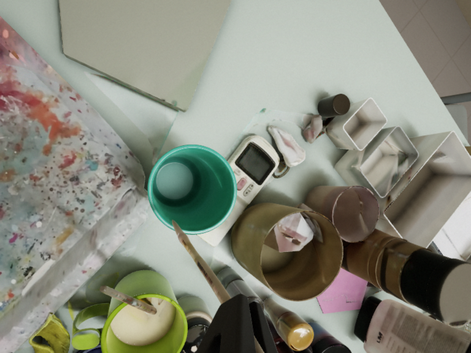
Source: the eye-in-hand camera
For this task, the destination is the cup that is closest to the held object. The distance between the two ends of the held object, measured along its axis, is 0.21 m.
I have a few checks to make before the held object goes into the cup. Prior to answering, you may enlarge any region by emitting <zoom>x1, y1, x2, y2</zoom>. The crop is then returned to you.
<zoom>40, 110, 270, 340</zoom>
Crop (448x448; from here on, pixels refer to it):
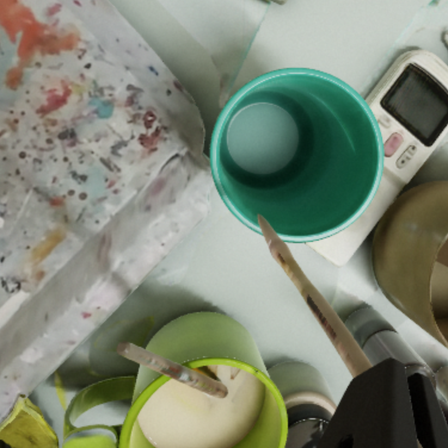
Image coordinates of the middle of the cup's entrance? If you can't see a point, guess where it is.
[300, 156]
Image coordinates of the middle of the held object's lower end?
[261, 217]
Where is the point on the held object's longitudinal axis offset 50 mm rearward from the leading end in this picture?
[278, 245]
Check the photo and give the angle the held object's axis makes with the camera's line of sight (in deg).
14.6°
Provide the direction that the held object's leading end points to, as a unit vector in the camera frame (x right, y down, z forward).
[-0.31, -0.08, 0.95]
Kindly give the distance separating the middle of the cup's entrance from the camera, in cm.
31.0 cm
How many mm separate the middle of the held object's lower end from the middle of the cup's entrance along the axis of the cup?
Can't tell exactly when looking along the axis: roughly 0 to 20 mm. A side view would help.
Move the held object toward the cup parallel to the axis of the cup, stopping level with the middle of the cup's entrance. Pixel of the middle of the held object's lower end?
[257, 212]
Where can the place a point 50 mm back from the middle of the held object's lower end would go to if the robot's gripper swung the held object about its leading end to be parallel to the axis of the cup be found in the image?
[278, 242]
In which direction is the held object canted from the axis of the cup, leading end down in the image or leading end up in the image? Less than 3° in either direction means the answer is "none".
none
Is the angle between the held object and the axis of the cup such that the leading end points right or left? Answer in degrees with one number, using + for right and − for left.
-0.1
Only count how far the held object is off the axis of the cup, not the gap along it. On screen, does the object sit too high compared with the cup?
No
